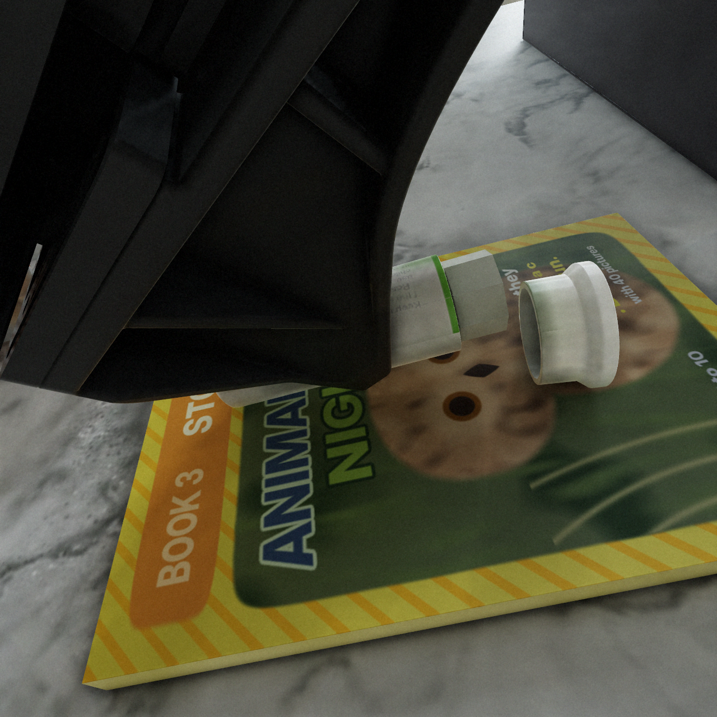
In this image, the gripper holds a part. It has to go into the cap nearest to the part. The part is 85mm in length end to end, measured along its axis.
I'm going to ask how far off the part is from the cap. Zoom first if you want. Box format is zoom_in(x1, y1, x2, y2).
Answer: zoom_in(350, 150, 650, 450)
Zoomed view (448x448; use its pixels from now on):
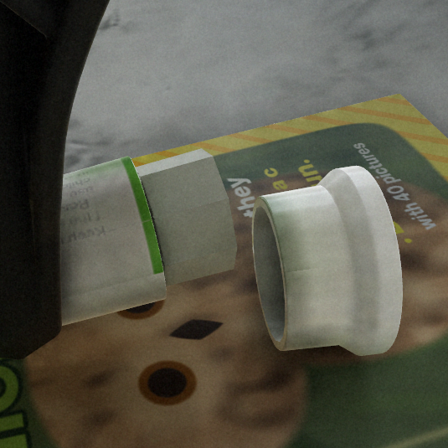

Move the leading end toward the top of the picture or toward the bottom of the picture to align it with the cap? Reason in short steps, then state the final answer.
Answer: Leading end at (217, 208), cap at (268, 273)
Gap along the axis ≈ 6.7 mm
Pushed straight in, it lands at (254, 202)
Its miss has a component of 72.6 px toward the top of the picture
Scale that way ≈ 5.33 px/mm
Offset = 72.6 / 5.33 = 13.6 mm
=> Down

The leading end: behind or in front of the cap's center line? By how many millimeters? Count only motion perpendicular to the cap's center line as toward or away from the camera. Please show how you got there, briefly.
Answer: Leading end at (217, 208), cap at (268, 273)
Gap along the axis ≈ 6.7 mm
Pushed straight in, it lands at (254, 202)
Its miss has a component of 4.2 px away from the viewer
Scale that way ≈ 0.96 px/mm
Offset = 4.2 / 0.96 = 4.4 mm
=> Behind, 4.4 mm

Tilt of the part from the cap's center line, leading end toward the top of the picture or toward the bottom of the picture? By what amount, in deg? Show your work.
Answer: Leading end at (217, 208)
20 mm back along its center line: (116, 236)
If it were straight, that would be at (113, 225)
The difference has a component of 11.4 px toward the bottom of the picture
At about 5.09 px/mm, that's 11.4 / 5.09 = 2.2 mm
Its tail end leans asin(2.2 / 20) = 6° that way, so its leading end points toward the top of the picture
=> Up, 6°

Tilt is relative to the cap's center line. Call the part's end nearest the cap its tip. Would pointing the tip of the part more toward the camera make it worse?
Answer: No

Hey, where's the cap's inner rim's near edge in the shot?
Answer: (282, 275)

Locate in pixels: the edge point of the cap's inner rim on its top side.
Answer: (258, 205)

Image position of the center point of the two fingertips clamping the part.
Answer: (27, 275)

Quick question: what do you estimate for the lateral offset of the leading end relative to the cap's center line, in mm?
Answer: 14.3 mm
